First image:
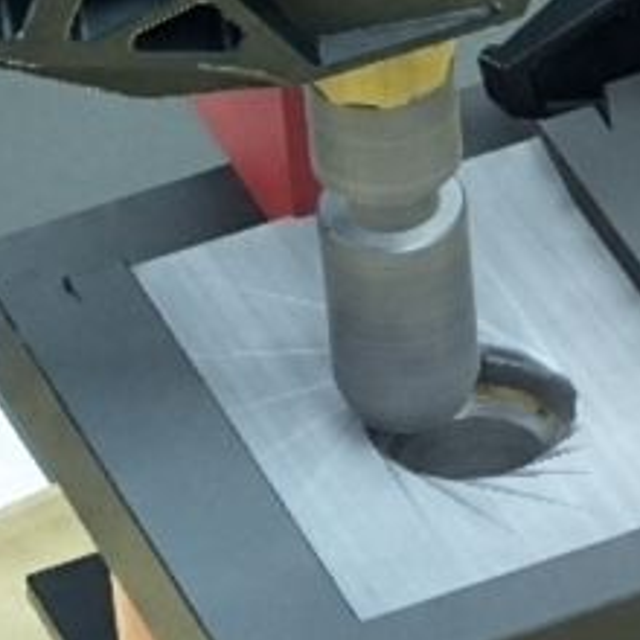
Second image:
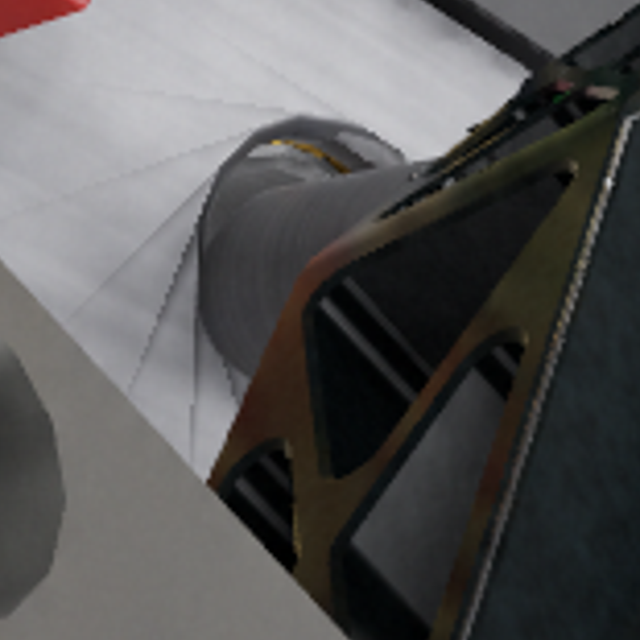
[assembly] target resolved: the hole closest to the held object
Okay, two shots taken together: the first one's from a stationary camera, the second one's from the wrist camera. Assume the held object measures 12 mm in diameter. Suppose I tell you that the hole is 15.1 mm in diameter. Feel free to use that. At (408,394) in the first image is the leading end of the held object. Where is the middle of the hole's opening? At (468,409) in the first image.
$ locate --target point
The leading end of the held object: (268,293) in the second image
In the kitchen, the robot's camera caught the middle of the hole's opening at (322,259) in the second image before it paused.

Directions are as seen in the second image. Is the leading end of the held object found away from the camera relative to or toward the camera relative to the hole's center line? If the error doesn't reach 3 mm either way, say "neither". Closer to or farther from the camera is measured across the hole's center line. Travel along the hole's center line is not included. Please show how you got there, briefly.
The second image: leading end at (268,293), hole at (322,259)
The first image: leading end at (408,394), hole at (468,409)
Let g be the gap along the axis, d the offset away from the second image's camera, and s the offset downward in the second image
s ≈ 1.5 mm
In the second image it looks -3.4 mm out along the axis: 0.56 g + 0.83 d - 0.01 s = -3.4
In the first image it looks 1.6 mm out along the axis: 0.76 g - 0.38 d - 0.52 s = 1.6
Solving: g = 0.8 mm, d = -4.6 mm
Answer: Toward

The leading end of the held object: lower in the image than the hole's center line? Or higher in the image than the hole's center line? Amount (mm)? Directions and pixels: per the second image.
Lower, 1.5 mm

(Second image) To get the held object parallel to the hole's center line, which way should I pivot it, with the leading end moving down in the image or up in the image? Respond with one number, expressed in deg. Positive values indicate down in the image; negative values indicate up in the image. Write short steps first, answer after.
Leading end at (268,293)
10 mm back along its center line: (364,280)
If it were straight, that would be at (363,279)
The difference has a component of 1.4 px down in the image
At about 18.13 px/mm, that's 1.4 / 18.13 = 0.1 mm
Its tail end leans asin(0.1 / 10) = 1° that way, so its leading end points up in the image
Answer: 1
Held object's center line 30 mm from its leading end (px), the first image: (382,107)
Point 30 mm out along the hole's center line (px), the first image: (443,120)
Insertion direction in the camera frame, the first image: [0.08, 0.77, 0.63]
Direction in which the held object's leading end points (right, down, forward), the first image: [0.08, 0.76, 0.64]
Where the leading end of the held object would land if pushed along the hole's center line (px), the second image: (260,295)
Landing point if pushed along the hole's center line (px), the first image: (409,402)

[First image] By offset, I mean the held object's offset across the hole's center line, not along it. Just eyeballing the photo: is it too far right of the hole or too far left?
It's too far left.

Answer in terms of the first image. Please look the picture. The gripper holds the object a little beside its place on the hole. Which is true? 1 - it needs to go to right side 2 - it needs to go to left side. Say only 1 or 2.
1
